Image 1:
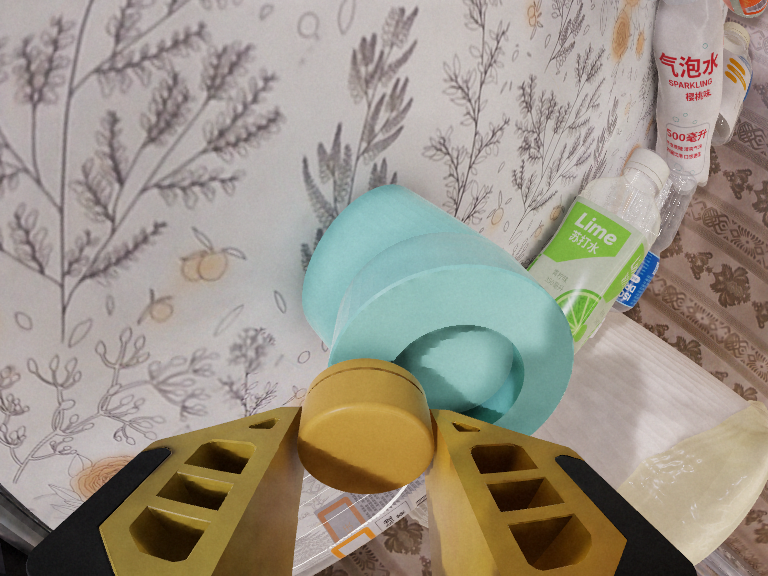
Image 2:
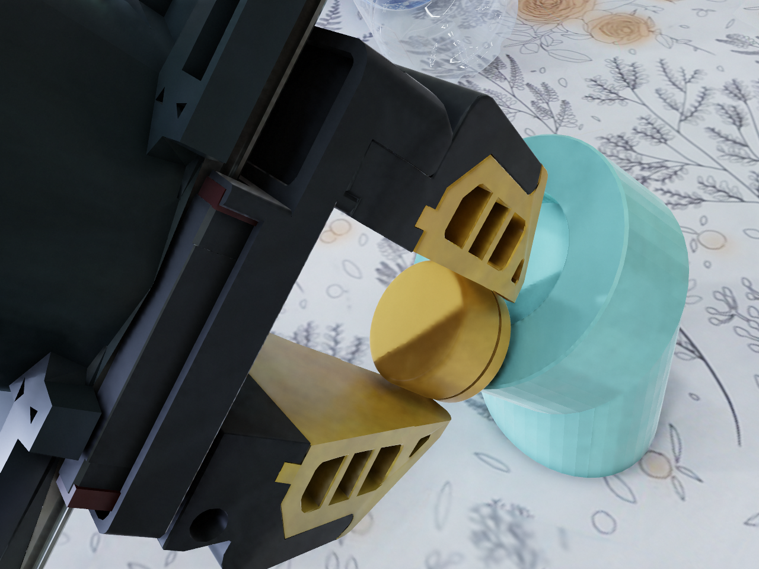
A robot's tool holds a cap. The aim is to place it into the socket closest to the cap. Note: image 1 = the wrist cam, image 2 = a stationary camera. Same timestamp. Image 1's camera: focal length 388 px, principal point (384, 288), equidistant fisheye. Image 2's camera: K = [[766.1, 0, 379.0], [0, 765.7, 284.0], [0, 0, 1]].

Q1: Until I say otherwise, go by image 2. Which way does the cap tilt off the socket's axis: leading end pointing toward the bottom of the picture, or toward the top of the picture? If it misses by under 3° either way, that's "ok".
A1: ok

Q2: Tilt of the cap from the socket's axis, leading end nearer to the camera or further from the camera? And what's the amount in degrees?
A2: Further, 1°
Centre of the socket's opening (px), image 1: (456, 387)
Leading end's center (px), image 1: (365, 407)
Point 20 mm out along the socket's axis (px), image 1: (472, 444)
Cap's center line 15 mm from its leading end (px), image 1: (365, 452)
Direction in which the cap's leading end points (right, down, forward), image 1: [-0.04, -0.40, 0.92]
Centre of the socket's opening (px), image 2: (504, 256)
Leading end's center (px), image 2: (460, 341)
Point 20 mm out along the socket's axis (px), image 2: (448, 226)
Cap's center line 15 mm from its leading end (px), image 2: (416, 322)
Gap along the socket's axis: 3.1 mm
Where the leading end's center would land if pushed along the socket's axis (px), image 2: (468, 344)
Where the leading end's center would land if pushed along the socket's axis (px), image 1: (365, 399)

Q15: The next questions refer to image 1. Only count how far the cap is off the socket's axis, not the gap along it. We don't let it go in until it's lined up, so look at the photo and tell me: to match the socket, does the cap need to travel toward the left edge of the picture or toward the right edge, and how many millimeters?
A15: Toward the right edge, 22.7 mm

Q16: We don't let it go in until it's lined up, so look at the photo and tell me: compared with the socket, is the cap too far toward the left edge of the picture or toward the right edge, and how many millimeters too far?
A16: Toward the left edge, 22.7 mm
